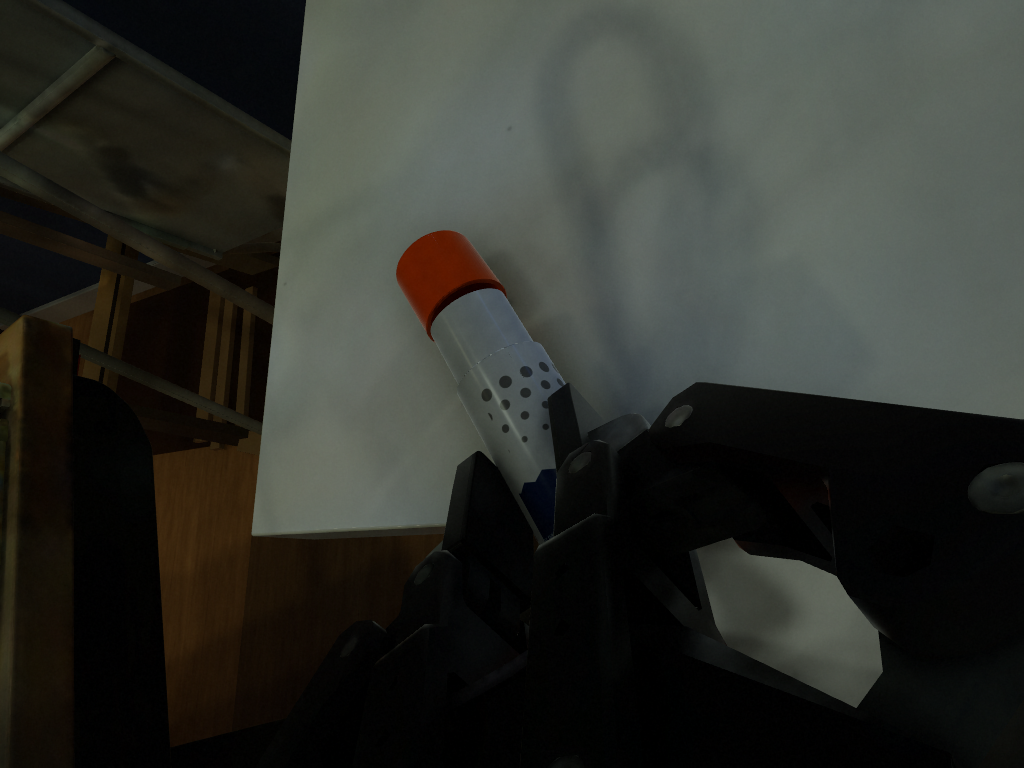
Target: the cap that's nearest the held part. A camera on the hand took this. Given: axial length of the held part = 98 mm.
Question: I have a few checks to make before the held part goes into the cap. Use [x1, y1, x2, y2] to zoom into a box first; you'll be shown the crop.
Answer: [350, 190, 660, 500]
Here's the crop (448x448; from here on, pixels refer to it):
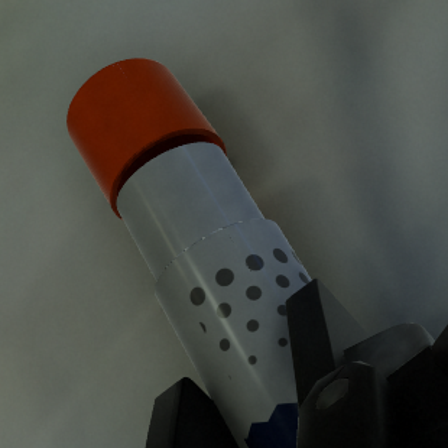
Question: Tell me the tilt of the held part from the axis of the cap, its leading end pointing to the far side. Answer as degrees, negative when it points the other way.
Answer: -9
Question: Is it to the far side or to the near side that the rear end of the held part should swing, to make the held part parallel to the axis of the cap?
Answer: Near side
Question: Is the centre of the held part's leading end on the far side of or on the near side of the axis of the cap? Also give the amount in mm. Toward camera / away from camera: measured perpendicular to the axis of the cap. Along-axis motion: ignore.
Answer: Near side, 9.6 mm
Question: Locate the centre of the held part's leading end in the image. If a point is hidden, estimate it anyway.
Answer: [171, 182]
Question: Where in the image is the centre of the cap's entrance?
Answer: [170, 179]
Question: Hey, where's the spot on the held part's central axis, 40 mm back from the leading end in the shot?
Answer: [271, 354]
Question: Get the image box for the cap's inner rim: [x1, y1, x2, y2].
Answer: [116, 133, 222, 222]
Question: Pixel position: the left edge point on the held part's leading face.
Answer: [119, 213]
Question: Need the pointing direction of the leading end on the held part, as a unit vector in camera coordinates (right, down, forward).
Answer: [-0.47, -0.81, 0.34]
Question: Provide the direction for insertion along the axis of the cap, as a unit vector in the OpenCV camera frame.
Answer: [-0.48, -0.73, 0.48]
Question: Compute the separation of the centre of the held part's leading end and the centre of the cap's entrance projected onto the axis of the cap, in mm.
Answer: 7.7 mm
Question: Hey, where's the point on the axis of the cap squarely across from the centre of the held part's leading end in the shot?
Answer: [187, 205]
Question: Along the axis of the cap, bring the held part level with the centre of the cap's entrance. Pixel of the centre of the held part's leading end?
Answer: [153, 156]
